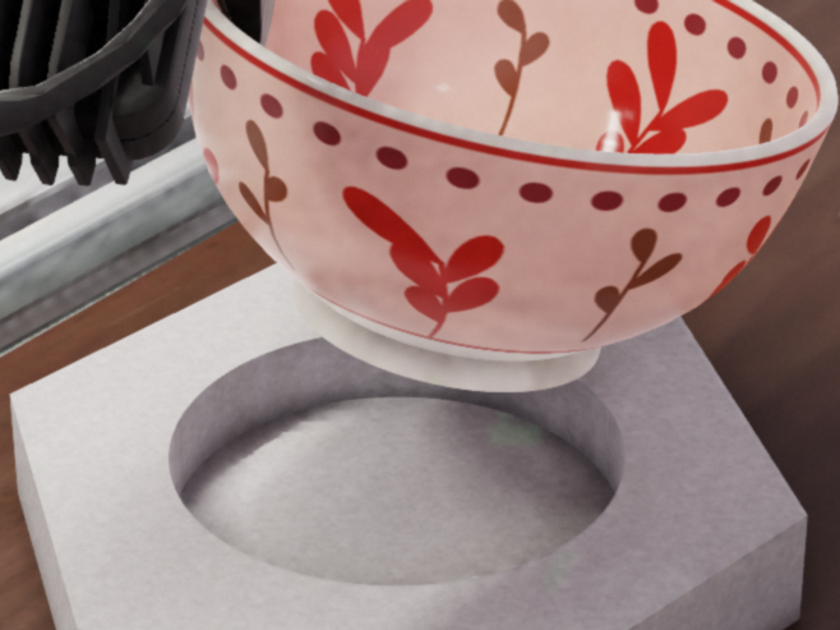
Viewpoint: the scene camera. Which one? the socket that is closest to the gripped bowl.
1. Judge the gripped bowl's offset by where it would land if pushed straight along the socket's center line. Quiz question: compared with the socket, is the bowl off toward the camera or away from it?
Away from it

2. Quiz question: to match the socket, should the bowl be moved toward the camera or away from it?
Toward it

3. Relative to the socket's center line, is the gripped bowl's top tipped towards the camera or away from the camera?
away

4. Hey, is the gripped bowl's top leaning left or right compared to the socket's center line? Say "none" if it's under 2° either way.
right

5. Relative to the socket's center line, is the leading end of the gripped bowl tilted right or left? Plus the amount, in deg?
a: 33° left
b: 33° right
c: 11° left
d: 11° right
c
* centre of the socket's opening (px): (396, 450)
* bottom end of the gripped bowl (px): (446, 316)
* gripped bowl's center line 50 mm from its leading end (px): (505, 54)
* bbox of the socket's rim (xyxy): [169, 329, 625, 585]
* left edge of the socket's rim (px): (168, 450)
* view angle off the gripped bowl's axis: 65°
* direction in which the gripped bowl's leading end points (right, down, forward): [-0.19, 0.88, 0.44]
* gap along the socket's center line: 15.0 mm
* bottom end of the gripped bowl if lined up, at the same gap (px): (396, 377)
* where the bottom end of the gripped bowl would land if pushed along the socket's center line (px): (446, 388)
